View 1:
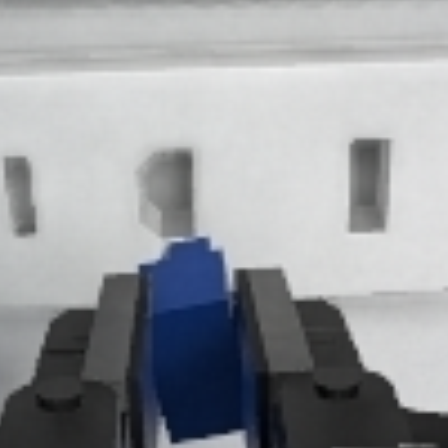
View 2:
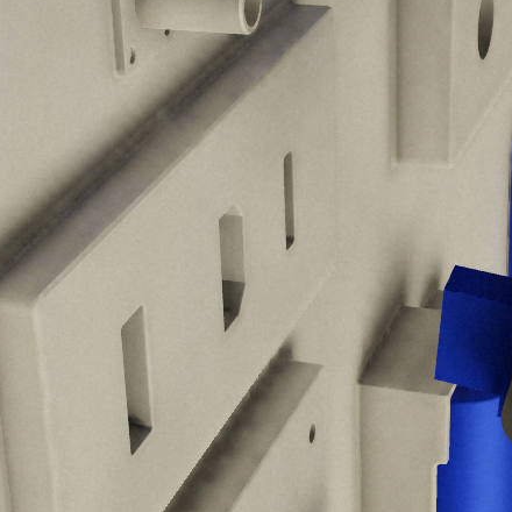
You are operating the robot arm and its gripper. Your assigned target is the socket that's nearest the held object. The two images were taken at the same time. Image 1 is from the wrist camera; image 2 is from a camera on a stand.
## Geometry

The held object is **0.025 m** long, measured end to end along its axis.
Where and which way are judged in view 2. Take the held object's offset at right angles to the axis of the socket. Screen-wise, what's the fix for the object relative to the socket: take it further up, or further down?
Take it further up on the screen.
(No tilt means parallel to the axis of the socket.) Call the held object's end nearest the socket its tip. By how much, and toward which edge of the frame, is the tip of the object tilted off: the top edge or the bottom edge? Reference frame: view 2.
6° toward the top edge
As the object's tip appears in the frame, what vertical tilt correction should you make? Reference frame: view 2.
Tip tilted down
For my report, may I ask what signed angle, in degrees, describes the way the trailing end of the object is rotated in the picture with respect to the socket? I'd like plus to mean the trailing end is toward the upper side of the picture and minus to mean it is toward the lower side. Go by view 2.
-6°
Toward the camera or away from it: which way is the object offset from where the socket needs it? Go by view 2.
Toward
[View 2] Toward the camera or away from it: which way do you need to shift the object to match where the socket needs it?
Away
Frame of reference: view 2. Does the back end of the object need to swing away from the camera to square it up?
No
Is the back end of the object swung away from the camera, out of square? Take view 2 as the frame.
Yes
